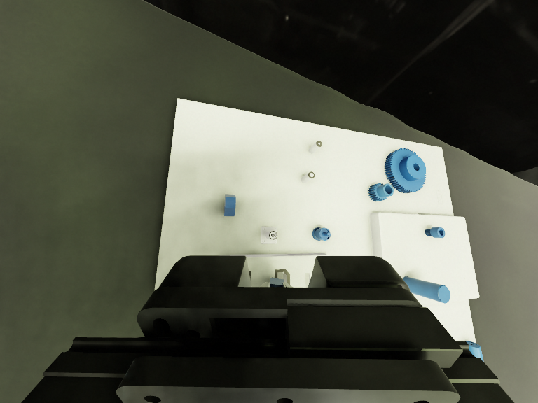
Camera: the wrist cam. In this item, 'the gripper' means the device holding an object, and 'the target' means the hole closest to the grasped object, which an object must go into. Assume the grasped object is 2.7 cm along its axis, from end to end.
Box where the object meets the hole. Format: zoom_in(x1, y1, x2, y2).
zoom_in(210, 250, 310, 350)
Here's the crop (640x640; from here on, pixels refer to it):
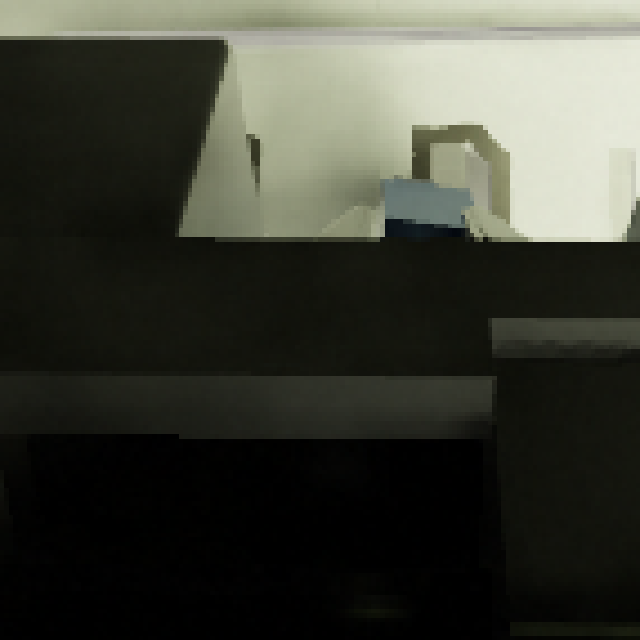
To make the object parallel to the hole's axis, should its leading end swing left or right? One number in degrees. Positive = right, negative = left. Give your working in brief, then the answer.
Leading end at (414, 237)
10 mm back along its center line: (416, 262)
If it were straight, that would be at (435, 258)
The difference has a component of 18.2 px left
At about 6.98 px/mm, that's 18.2 / 6.98 = 2.6 mm
Its rear end leans asin(2.6 / 10) = 15° that way, so its leading end points right
Final answer: -15
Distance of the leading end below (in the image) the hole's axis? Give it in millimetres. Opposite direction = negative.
2.6
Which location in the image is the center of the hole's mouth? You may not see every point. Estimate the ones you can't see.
(461, 206)
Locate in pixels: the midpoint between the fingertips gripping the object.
(412, 233)
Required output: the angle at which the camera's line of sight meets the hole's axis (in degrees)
24
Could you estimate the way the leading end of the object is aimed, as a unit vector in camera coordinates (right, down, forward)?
[0.00, 0.13, 0.99]
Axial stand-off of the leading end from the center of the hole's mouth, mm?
4.5 mm
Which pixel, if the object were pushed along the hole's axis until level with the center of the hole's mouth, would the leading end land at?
(405, 229)
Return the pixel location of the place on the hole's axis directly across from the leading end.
(471, 214)
